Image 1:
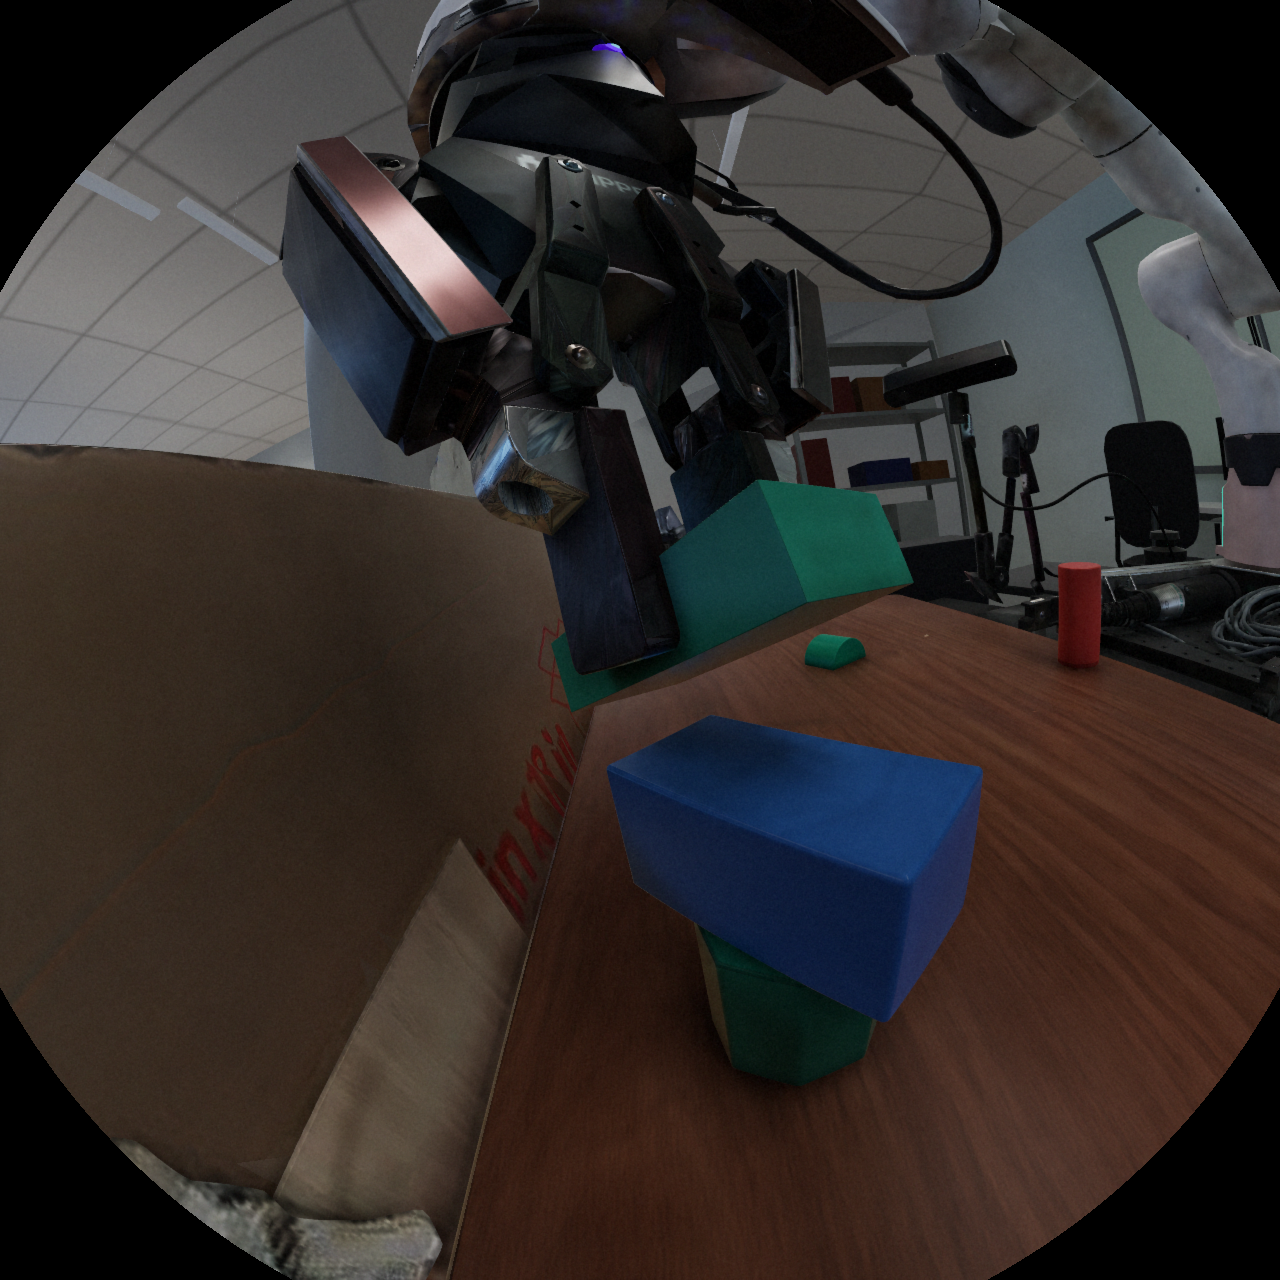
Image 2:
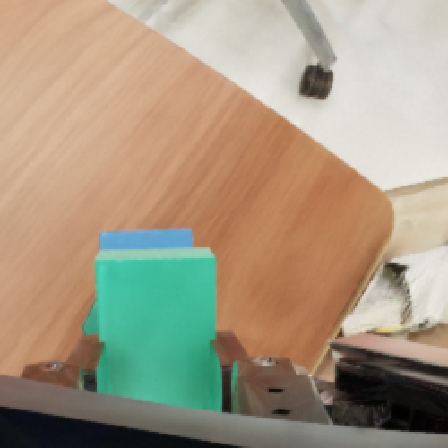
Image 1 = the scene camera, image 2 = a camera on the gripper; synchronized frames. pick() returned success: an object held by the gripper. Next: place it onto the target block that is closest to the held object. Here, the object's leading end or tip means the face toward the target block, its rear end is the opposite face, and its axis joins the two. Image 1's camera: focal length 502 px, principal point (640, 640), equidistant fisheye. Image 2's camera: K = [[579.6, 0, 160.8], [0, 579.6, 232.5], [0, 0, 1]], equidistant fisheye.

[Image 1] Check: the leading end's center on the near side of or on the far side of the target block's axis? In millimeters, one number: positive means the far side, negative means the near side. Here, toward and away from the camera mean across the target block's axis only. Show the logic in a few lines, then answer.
Leading end at (719, 658), target block at (779, 771)
Gap along the axis ≈ 17.9 mm
Pushed straight on, it lands at (733, 756)
Its miss has a component of 20.6 px to the far side
Scale that way ≈ 2.73 px/mm
Offset = 20.6 / 2.73 = 7.5 mm
Answer: +7.5
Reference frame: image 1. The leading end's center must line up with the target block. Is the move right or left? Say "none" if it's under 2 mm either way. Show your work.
Leading end at (719, 658), target block at (779, 771)
Gap along the axis ≈ 17.9 mm
Pushed straight on, it lands at (733, 756)
Its miss has a component of 44.3 px left
Scale that way ≈ 5.94 px/mm
Offset = 44.3 / 5.94 = 7.5 mm
Answer: right
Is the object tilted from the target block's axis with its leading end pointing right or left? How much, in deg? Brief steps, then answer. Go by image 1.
Leading end at (719, 658)
10 mm back along its center line: (700, 601)
If it were straight, that would be at (710, 598)
The difference has a component of 11.5 px left
At about 6.1 px/mm, that's 11.5 / 6.1 = 1.9 mm
Its rear end leans asin(1.9 / 10) = 11° that way, so its leading end points right
Answer: right, 11°
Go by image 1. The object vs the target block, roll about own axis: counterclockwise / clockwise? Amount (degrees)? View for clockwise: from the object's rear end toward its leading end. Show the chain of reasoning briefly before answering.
Across its leading end, its midline runs from (652, 676) to (773, 644)
Matched to the target block, that would run from (652, 675) to (773, 644)
So it's rolled about 0°
Answer: 0°
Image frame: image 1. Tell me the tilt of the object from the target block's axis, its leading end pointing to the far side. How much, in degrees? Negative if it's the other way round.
-19
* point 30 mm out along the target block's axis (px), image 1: (757, 584)
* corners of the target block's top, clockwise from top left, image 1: (601, 764), (711, 710), (987, 764), (910, 885)
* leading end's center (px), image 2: (157, 360)
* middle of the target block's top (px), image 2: (150, 326)
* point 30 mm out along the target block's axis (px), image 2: (162, 317)
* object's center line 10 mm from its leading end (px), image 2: (157, 374)
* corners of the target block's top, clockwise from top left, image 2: (98, 229), (193, 227), (205, 422), (106, 428)
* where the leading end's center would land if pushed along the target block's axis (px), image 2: (151, 361)
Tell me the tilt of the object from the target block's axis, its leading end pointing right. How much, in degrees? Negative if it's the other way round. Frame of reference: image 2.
+5
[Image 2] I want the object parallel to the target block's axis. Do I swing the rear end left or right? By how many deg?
right, 5°
